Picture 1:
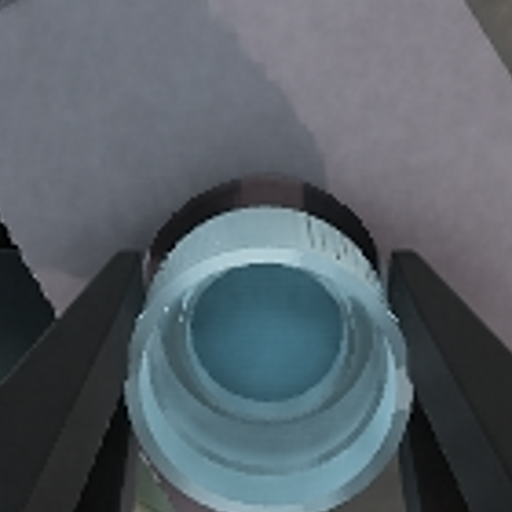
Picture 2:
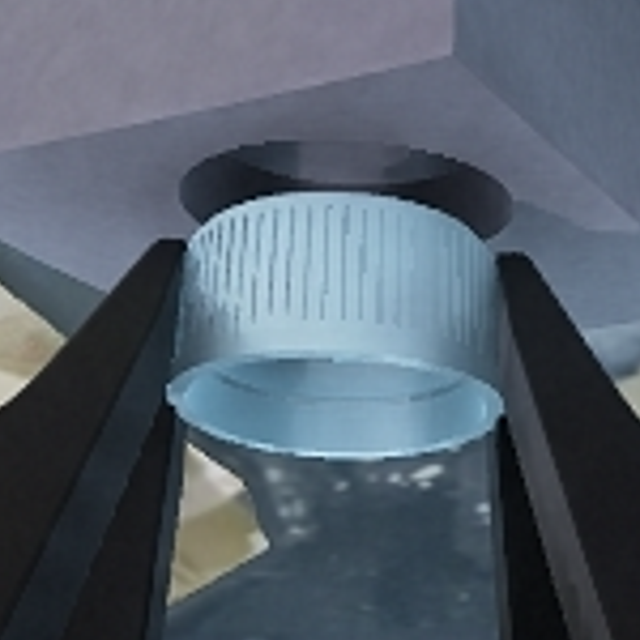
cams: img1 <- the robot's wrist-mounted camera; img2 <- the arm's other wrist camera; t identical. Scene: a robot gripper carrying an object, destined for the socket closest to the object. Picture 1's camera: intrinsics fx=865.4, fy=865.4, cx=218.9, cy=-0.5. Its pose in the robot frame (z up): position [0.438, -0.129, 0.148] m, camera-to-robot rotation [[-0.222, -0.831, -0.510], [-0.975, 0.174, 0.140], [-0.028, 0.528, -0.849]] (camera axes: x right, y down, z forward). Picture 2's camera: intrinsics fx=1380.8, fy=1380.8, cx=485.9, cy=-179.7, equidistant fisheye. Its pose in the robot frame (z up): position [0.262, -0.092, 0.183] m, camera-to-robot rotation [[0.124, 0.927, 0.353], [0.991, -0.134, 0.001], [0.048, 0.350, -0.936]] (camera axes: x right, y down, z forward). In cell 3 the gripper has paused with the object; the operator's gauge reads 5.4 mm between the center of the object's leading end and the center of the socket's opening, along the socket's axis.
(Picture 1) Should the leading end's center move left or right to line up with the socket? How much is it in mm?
0 mm
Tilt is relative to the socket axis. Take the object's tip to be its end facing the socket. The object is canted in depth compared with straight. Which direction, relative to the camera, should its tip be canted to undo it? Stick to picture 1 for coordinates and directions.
Away from the camera
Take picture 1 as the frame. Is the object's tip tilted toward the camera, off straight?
Yes.
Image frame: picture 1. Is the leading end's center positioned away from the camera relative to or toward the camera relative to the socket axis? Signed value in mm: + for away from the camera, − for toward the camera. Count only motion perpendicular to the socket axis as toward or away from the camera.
0
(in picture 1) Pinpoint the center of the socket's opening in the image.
[263, 301]
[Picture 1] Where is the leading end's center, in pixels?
[266, 318]
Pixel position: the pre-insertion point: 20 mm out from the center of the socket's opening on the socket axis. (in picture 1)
[265, 365]
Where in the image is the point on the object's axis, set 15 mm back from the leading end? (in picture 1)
[267, 381]
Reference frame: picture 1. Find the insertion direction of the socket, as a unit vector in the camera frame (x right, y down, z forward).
[0.04, 0.00, 1.00]
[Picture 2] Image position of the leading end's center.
[340, 258]
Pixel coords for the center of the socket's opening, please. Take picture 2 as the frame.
[345, 208]
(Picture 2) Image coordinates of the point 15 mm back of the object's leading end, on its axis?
[335, 400]
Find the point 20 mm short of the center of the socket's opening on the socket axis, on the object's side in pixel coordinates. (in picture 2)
[337, 400]
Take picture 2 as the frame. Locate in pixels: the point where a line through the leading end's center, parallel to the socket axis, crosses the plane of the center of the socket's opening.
[342, 207]
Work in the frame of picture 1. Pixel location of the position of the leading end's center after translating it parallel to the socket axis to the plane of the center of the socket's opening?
[265, 303]
